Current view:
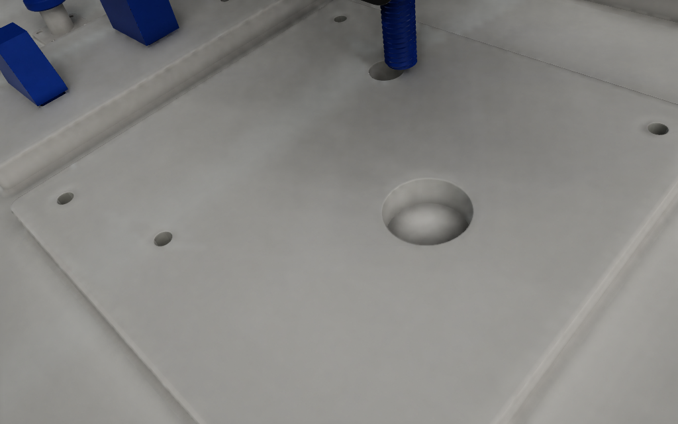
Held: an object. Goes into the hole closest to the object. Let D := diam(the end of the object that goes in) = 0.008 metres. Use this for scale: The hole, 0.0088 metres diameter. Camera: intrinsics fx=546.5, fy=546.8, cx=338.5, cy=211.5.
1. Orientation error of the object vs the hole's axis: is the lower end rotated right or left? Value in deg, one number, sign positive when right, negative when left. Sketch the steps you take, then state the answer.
Lower end at [400, 61]
10 mm back along its center line: [398, 24]
If it were straight, that would be at [398, 24]
The difference has a component of 0.3 px right
At about 4.26 px/mm, that's 0.3 / 4.26 = 0.1 mm
Its top leans asin(0.1 / 10) = 1° that way, so its lower end points left
Answer: -1
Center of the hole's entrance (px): [386, 69]
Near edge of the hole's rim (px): [386, 79]
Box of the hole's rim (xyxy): [369, 60, 403, 79]
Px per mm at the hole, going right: 3.9
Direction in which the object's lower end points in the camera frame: [0.13, 0.68, 0.72]
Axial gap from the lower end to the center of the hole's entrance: 2.3 mm
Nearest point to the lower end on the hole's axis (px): [385, 62]
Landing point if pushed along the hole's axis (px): [401, 69]
